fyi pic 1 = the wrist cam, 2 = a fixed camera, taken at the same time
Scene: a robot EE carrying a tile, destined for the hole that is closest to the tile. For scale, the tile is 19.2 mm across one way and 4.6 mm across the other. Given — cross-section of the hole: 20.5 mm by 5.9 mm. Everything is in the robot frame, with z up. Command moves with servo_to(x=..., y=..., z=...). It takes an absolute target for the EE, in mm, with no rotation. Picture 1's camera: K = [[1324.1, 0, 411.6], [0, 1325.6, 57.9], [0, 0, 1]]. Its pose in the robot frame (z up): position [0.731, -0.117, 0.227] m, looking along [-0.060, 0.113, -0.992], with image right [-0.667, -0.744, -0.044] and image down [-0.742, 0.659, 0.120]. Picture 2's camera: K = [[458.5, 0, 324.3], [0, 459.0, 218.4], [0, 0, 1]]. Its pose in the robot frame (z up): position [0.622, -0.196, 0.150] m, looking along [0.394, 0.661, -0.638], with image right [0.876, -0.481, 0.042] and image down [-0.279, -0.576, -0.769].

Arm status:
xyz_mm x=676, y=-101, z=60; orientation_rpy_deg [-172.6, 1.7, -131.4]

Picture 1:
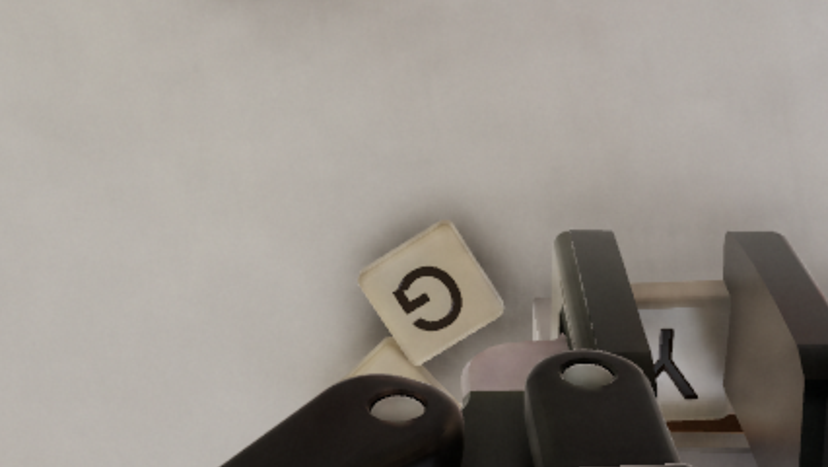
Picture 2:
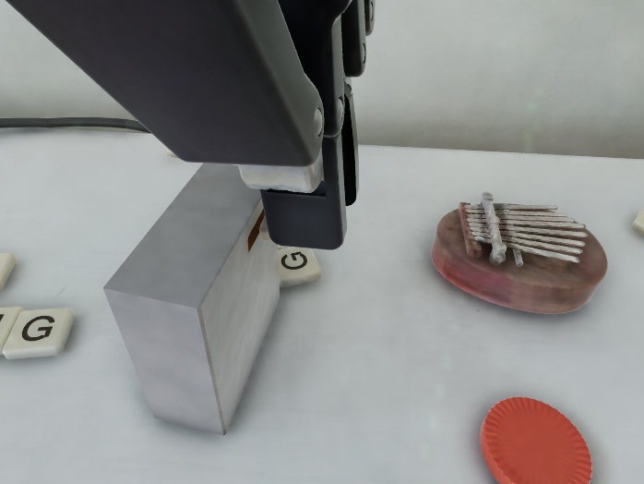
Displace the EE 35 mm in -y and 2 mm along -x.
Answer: servo_to(x=674, y=-136, z=60)

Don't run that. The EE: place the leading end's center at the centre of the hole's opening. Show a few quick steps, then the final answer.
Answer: Now at x=676, y=-101, z=60
Move by x=-4, y=-2, z=-1
x: 676 - 4 = 672
y: -101 - 2 = -103
z: 60 - 1 = 59
Answer: servo_to(x=672, y=-103, z=59)
